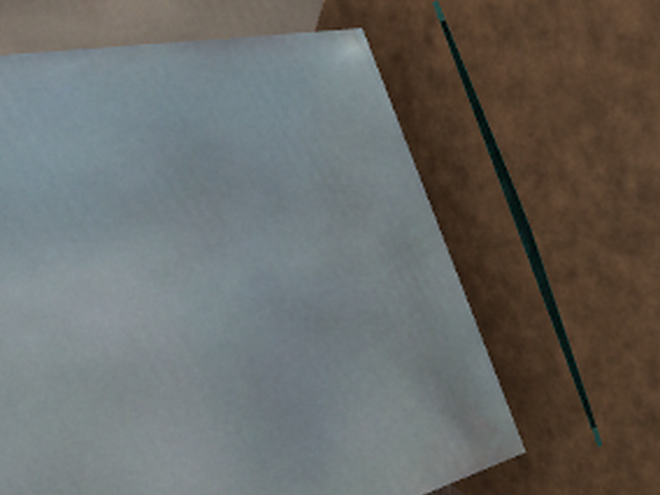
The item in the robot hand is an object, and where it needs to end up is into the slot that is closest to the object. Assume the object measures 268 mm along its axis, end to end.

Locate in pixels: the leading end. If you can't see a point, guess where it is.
(445, 247)
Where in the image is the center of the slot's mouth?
(523, 228)
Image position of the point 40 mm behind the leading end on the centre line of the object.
(109, 328)
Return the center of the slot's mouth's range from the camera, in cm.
15.2 cm
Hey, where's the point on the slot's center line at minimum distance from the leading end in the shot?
(456, 243)
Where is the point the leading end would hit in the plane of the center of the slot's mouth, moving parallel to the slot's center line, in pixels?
(512, 232)
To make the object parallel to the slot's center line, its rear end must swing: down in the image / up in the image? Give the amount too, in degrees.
up, 1 degree
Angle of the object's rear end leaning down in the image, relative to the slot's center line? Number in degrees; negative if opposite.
+1
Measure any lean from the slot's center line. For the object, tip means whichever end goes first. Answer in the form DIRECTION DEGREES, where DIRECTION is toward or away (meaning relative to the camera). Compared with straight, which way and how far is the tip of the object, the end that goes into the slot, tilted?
toward 4
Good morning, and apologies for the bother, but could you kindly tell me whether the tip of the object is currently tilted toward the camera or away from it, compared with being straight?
Toward
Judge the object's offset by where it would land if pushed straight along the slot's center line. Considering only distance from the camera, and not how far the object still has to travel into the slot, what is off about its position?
It is too far from the camera
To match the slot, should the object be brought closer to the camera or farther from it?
Closer
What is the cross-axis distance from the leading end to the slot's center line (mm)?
2 mm
